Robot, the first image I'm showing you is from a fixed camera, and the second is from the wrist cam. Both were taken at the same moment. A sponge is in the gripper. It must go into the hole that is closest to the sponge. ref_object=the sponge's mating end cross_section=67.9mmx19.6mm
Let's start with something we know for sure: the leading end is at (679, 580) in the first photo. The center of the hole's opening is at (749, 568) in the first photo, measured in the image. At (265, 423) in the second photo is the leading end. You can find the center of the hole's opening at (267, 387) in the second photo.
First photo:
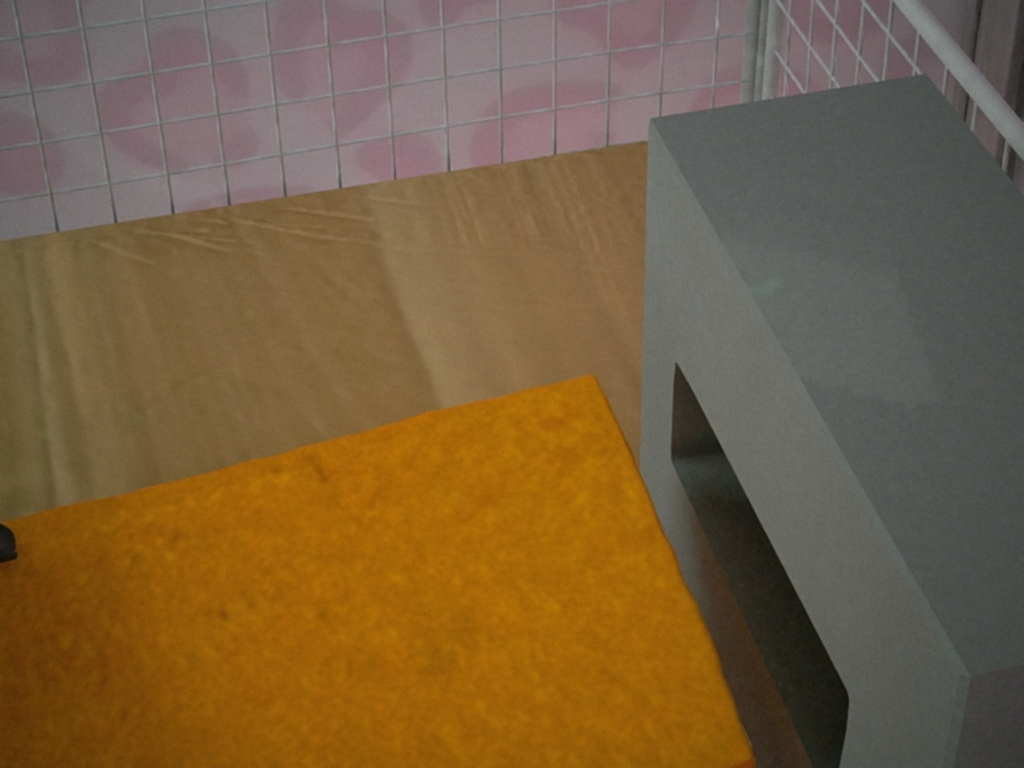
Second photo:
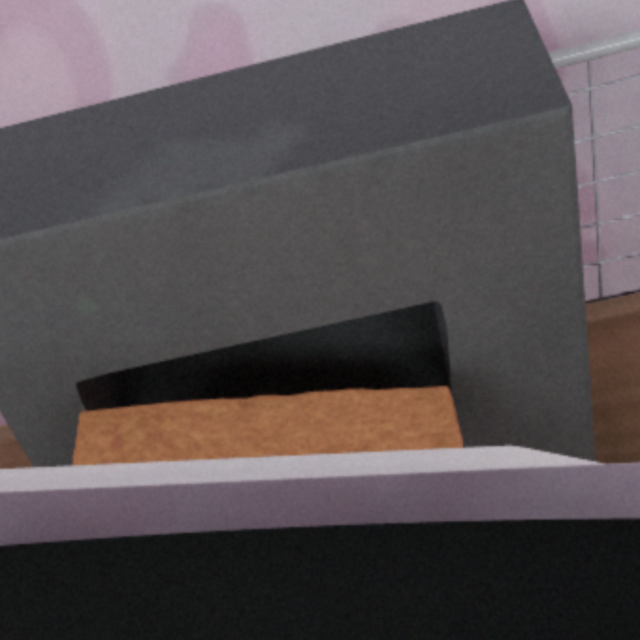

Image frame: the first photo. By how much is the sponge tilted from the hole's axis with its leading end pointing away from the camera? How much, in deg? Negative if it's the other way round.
-3.3
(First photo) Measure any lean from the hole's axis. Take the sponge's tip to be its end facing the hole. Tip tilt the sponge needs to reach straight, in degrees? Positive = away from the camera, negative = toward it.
+3.3°
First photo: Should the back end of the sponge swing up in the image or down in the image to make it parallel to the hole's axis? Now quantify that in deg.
3.5° up
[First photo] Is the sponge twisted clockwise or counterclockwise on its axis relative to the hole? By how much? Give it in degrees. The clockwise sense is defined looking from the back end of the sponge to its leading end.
12.3° clockwise
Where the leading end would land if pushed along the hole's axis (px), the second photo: (265, 387)
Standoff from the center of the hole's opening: 10.4 mm
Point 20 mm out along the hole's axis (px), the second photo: (267, 460)
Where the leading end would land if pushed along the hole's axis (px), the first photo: (749, 566)
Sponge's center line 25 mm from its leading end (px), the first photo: (511, 625)
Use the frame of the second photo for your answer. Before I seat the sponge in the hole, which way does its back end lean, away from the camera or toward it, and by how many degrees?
Away from the camera, by 4.5 degrees.
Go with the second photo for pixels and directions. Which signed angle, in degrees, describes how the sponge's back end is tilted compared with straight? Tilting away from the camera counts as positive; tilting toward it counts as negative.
+4.5°
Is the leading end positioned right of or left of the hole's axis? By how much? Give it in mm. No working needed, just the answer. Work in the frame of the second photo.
0.3 mm left
